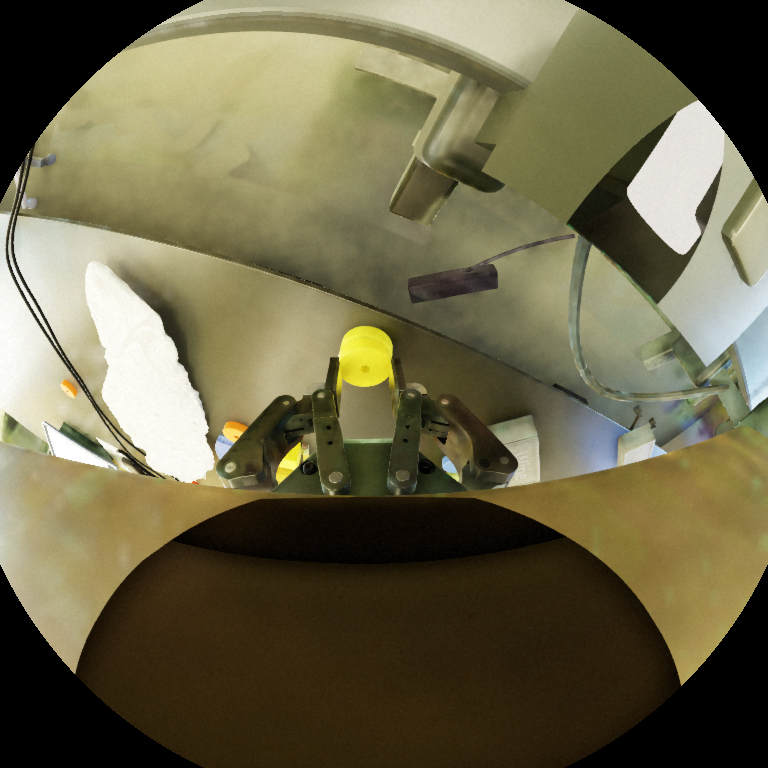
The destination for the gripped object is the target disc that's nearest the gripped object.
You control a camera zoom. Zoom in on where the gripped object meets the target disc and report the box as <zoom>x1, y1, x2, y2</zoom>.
<zoom>310, 300, 410, 400</zoom>
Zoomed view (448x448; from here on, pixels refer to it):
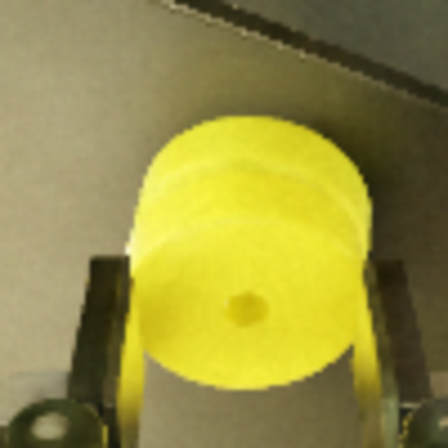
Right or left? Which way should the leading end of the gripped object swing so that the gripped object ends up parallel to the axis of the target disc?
Right
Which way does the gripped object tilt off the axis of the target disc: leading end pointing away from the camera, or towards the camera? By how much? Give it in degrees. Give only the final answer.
2 degrees away
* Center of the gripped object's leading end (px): (245, 259)
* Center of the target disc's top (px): (249, 249)
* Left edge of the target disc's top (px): (133, 233)
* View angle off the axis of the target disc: 44 degrees
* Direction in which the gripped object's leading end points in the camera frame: [-0.07, -0.74, 0.67]
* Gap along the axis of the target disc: 2 mm
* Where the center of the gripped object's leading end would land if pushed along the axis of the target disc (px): (246, 249)
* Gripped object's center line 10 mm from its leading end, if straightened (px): (238, 306)
